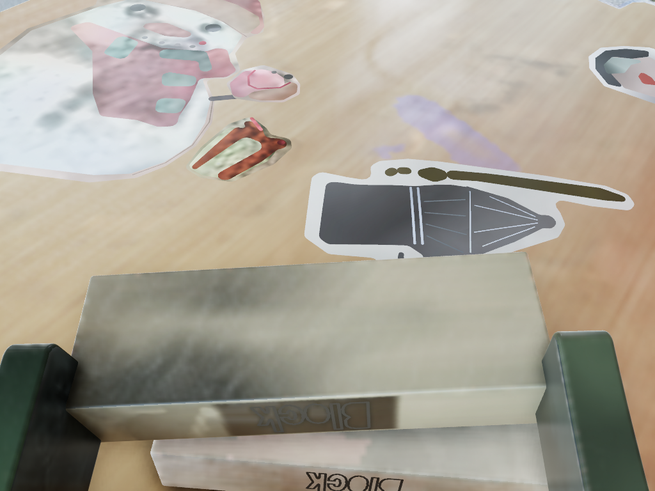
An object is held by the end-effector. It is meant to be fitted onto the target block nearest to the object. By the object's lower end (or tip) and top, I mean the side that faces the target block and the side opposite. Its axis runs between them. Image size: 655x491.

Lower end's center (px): (313, 366)
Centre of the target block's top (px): (355, 409)
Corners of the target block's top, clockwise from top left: (178, 341), (539, 369), (561, 489), (147, 455)
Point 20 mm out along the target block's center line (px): (363, 351)
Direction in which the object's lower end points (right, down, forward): [0.07, 0.60, 0.80]
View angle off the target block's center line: 29°
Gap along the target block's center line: 15.1 mm
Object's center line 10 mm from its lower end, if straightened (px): (314, 333)
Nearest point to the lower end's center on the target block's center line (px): (361, 367)
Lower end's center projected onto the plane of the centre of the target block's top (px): (311, 408)
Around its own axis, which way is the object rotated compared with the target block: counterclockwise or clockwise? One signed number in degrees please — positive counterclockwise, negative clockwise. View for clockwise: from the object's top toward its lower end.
5
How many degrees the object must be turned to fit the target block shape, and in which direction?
5° clockwise
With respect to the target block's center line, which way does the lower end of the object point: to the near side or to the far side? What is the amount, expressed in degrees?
7° to the far side
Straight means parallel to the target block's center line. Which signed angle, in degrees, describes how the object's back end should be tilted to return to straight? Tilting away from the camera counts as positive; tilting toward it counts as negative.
+7°
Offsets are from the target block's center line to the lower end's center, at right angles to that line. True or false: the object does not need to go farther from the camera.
False
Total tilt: 9°
